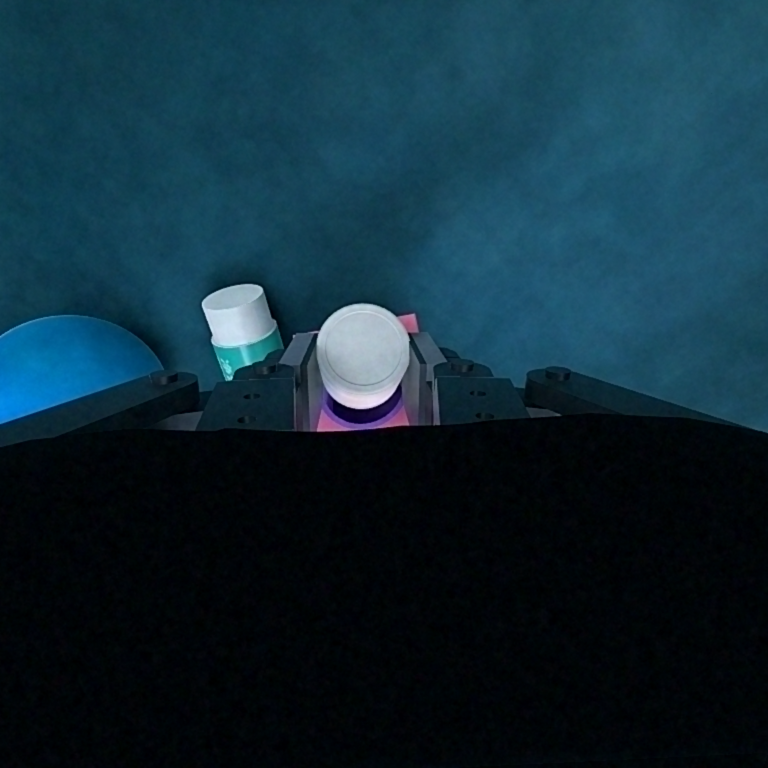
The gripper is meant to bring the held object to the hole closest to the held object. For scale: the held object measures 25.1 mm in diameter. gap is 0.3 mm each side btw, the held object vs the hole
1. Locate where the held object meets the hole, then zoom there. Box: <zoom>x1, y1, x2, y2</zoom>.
<zoom>280, 270, 480, 470</zoom>
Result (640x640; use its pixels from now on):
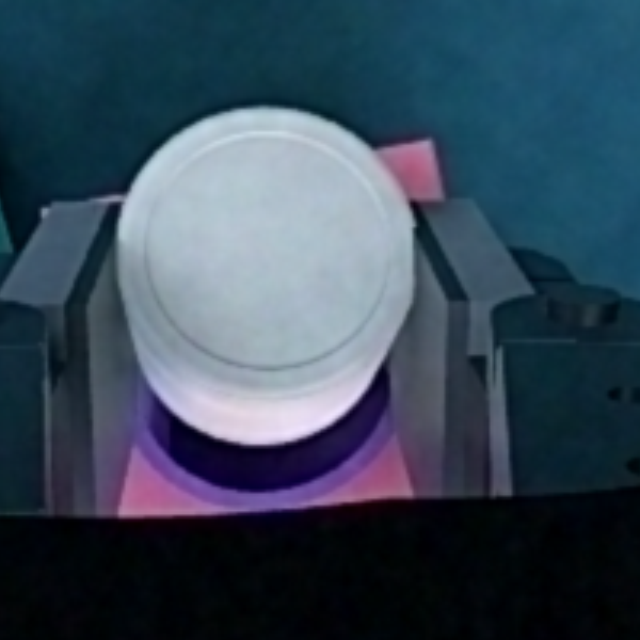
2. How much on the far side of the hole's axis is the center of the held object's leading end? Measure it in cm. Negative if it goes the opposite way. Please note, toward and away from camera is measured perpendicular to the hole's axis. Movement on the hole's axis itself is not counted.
+0.36
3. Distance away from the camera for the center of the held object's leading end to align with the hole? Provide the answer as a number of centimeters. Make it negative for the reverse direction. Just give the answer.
-0.36
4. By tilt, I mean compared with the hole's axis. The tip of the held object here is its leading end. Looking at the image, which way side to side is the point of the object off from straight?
Left
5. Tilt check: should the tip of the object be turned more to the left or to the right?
right
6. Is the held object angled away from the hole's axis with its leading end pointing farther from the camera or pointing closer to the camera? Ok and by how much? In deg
farther, 17°
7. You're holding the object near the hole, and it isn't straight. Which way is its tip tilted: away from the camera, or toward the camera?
away
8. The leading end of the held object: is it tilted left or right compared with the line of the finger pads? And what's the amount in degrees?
left, 2°
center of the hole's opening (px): [265, 371]
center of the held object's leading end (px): [259, 318]
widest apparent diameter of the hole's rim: 259 px
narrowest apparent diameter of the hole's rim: 231 px
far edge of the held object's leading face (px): [222, 200]
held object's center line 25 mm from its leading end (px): [268, 252]
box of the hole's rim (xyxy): [137, 258, 393, 492]
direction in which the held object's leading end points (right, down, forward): [-0.07, 0.19, 0.98]
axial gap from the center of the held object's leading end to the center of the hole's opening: 0.41 cm
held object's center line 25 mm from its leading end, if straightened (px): [214, 185]
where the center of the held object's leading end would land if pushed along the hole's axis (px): [265, 336]
